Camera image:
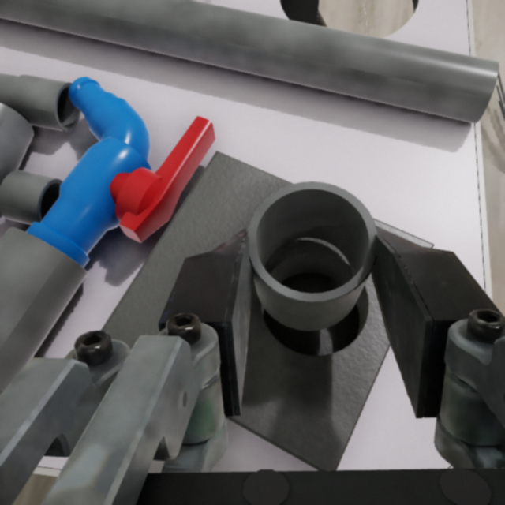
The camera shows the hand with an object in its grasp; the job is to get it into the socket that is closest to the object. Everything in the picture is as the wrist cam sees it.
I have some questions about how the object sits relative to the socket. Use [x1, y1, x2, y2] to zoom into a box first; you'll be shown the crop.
[170, 150, 420, 400]
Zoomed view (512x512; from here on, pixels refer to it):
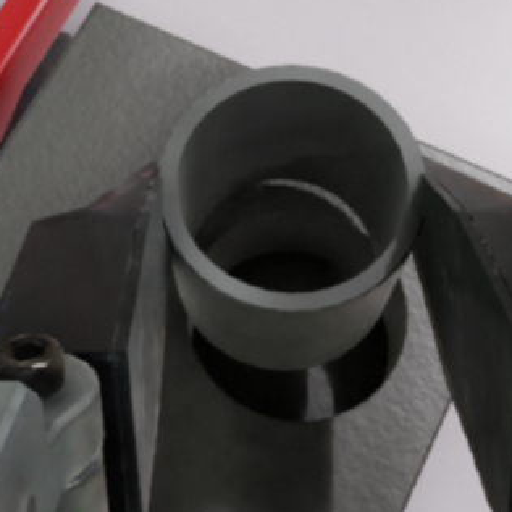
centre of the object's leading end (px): [282, 264]
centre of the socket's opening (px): [296, 311]
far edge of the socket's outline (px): [314, 210]
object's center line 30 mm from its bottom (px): [290, 191]
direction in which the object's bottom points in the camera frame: [0.07, 0.35, 0.93]
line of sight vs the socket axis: 17 degrees
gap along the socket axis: 3 mm

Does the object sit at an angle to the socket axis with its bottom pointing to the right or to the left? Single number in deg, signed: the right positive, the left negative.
1

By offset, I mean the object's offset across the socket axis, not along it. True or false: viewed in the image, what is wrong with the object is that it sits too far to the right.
False

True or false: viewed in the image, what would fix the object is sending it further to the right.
True

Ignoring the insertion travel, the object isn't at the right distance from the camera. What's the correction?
Bring it closer to the camera.

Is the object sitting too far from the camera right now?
Yes
